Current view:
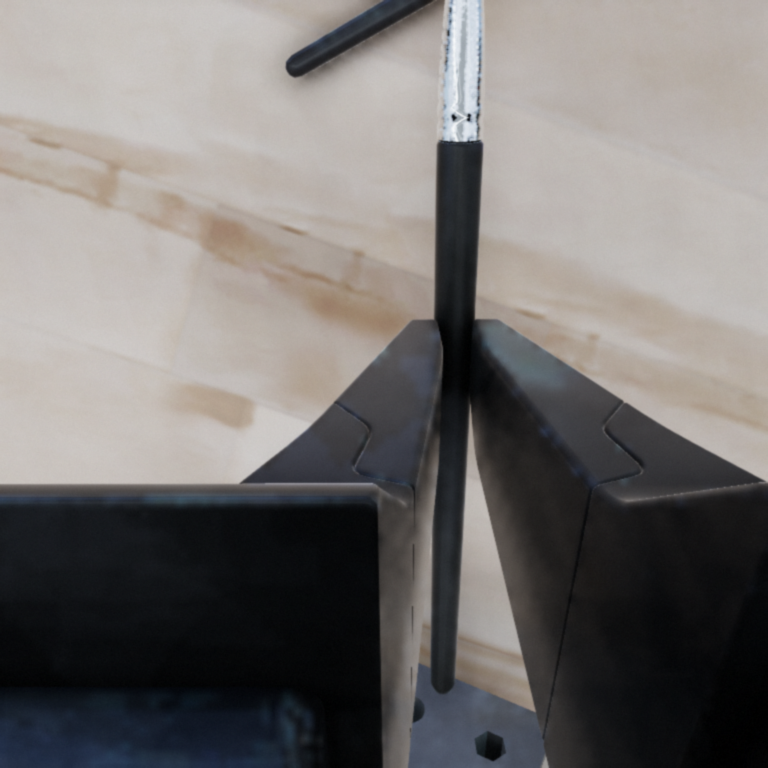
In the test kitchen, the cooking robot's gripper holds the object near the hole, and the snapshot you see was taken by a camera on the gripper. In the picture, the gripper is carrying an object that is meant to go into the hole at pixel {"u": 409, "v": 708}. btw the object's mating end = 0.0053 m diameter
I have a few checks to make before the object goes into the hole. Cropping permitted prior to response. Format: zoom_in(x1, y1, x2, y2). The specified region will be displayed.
zoom_in(360, 550, 560, 750)
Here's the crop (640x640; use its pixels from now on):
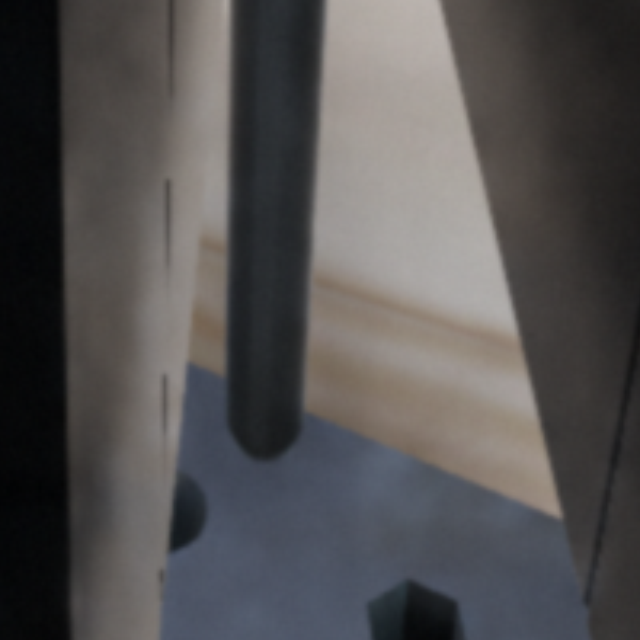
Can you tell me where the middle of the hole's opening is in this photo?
(157,508)
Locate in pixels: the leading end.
(264,444)
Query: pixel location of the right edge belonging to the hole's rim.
(208,512)
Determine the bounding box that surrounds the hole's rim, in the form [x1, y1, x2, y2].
[106, 465, 207, 552]
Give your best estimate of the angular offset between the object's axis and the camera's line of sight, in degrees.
40°
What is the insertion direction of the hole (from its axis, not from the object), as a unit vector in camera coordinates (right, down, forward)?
[0.00, 0.89, 0.45]
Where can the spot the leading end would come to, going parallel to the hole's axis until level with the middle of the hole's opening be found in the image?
(260,519)
